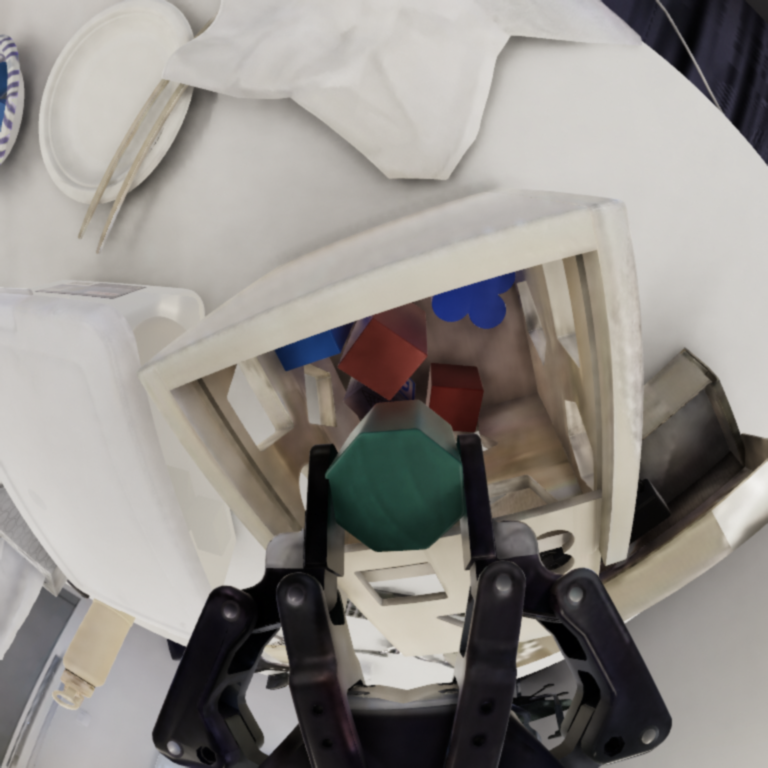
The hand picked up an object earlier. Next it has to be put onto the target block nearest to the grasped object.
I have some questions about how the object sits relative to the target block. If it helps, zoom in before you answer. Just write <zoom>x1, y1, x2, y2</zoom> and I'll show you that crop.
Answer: <zoom>160, 220, 520, 580</zoom>
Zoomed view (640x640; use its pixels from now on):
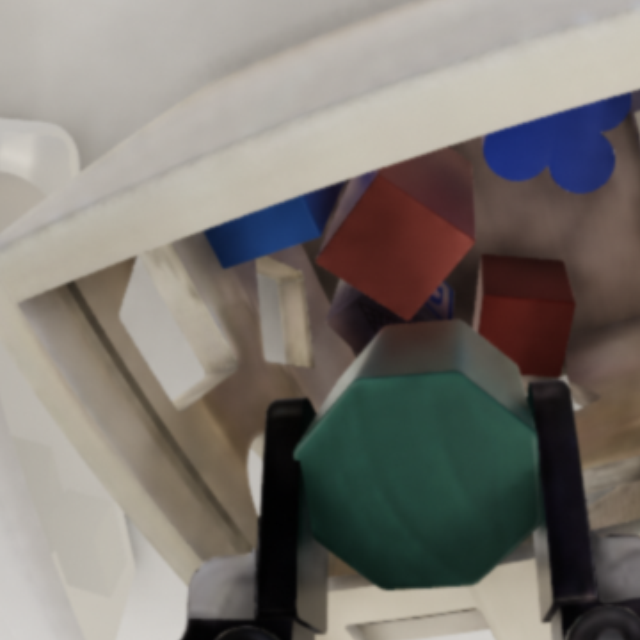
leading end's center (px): (430, 409)
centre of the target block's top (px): (393, 252)
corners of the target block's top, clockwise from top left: (377, 173), (478, 241), (408, 324), (312, 263)
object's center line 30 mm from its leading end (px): (421, 466)
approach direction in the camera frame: [0.09, -0.49, 0.87]
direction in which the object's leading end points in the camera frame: [0.10, -0.16, 0.98]
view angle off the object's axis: 19.2 degrees
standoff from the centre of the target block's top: 39.1 mm
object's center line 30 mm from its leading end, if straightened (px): (422, 515)
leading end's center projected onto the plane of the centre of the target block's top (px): (437, 313)
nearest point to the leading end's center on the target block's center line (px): (375, 340)

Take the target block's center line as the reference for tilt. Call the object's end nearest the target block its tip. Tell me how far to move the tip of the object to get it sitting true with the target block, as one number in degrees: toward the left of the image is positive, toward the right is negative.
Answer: 2.9°

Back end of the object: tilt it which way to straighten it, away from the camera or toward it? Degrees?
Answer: Away from the camera, 20.3°

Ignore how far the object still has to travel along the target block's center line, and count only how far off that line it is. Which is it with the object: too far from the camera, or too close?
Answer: Too far from the camera, 15.8 mm.

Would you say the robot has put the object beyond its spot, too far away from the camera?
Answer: Yes
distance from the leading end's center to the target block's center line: 20.5 mm
